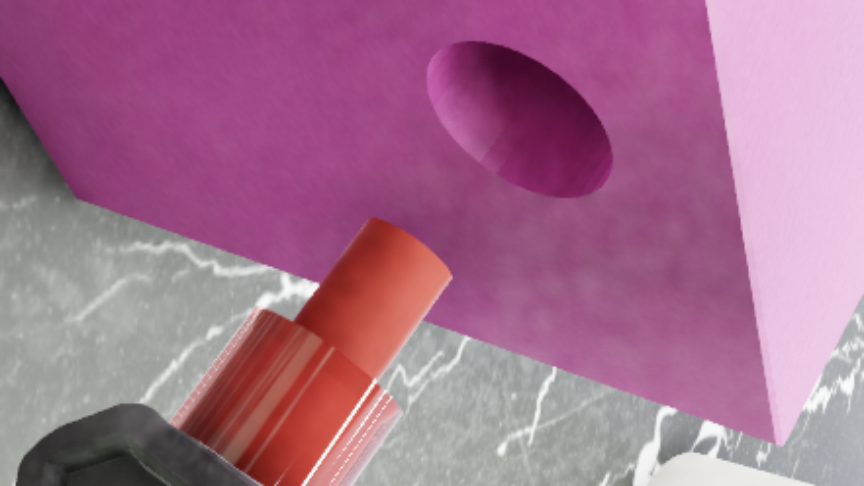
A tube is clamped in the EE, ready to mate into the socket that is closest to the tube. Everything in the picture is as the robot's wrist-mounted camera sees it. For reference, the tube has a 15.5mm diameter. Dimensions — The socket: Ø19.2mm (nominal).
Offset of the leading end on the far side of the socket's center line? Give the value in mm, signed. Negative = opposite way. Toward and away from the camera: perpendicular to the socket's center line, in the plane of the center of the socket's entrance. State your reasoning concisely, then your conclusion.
Leading end at (409, 249), socket at (517, 122)
Gap along the axis ≈ 15.1 mm
Pushed straight in, it lands at (495, 131)
Its miss has a component of 20.1 px farther from the camera
Scale that way ≈ 5.96 px/mm
Offset = 20.1 / 5.96 = 3.4 mm
Answer: 3.4

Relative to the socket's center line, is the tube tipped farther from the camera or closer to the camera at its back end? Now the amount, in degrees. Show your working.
If it were straight, the tube would be seen about 63° from end-on
It's seen about 76° from end-on
Its back end leans 76 - 63 = 13° farther from the camera, so its leading end points closer to the camera
Answer: Farther, 13°

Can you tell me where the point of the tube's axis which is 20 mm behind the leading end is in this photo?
(273, 436)

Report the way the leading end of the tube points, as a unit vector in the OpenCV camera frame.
[0.57, -0.78, 0.26]
